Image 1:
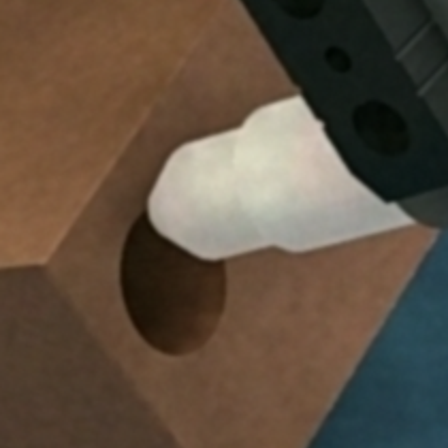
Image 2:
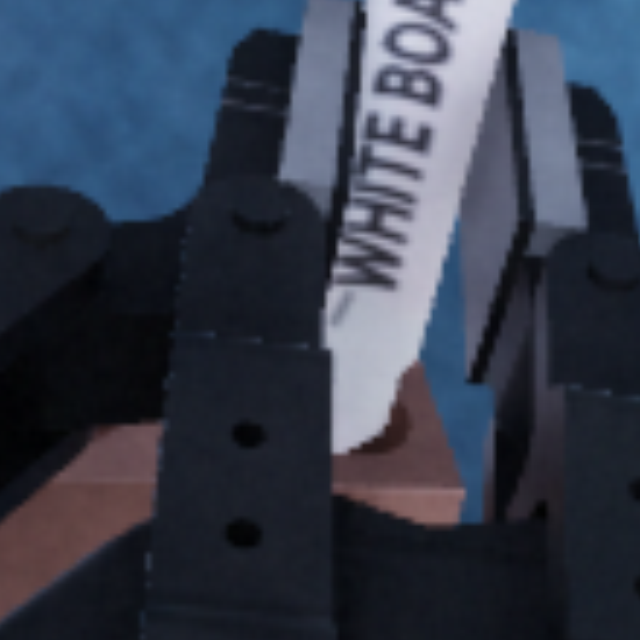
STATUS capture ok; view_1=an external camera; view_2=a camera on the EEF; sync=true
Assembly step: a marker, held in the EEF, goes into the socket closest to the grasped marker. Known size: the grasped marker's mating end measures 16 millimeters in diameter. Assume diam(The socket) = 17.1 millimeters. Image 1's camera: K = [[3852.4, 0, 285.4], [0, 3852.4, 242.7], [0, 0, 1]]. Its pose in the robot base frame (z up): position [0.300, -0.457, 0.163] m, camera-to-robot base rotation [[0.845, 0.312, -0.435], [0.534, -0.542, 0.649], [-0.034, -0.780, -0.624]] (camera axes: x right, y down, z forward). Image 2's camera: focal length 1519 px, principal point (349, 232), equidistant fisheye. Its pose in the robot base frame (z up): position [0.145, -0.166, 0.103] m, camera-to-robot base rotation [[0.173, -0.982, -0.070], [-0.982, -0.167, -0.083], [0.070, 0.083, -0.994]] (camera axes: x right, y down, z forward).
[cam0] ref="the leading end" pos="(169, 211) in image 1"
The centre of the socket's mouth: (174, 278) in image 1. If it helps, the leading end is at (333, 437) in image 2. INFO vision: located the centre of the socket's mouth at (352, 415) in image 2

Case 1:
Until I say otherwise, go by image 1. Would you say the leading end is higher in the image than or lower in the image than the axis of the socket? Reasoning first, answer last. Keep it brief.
Leading end at (169, 211), socket at (174, 278)
Gap along the axis ≈ 1.2 mm
Pushed straight in, it lands at (161, 211)
Its miss has a component of 67.7 px toward the top of the picture
Scale that way ≈ 9.04 px/mm
Offset = 67.7 / 9.04 = 7.5 mm
=> Higher
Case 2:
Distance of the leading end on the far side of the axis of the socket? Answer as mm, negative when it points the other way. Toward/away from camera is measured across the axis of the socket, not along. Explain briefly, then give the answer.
Image 1: leading end at (169, 211), socket at (174, 278)
Image 2: leading end at (333, 437), socket at (352, 415)
Let g be the gap along the axis, d the offset away from image 1's camera, and s the offset downward in image 1
s ≈ -7.5 mm
In image 1 it looks 0.1 mm out along the axis: 0.72 g + 0.69 d + 0.01 s = 0.1
In image 2 it looks -1.8 mm across the axis (right is positive): -0.93 d + 0.36 s = -1.8
Solving: g = 1.2 mm, d = -1.0 mm
=> -1.0
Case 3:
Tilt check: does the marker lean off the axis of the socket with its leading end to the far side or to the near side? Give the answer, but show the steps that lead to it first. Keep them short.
If it were straight, the marker would be seen about 46° from end-on
It's seen about 44° from end-on
Its tail end leans 46 - 44 = 2° to the near side, so its leading end points to the far side
=> Far side
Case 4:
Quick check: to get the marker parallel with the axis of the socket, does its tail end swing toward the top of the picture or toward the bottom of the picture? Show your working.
Leading end at (169, 211)
20 mm back along its center line: (294, 175)
If it were straight, that would be at (303, 196)
The difference has a component of 21.6 px toward the top of the picture
At about 9.37 px/mm, that's 21.6 / 9.37 = 2.3 mm
Its tail end leans asin(2.3 / 20) = 7° that way, so its leading end points toward the bottom of the picture
=> Down
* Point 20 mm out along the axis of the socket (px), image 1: (308, 266)
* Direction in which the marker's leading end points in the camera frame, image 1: [-0.69, 0.18, 0.70]
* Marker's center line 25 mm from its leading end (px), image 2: (365, 301)
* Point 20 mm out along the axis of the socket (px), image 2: (380, 300)
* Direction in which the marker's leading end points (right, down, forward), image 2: [-0.17, 0.77, 0.61]
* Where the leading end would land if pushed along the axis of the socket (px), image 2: (331, 444)
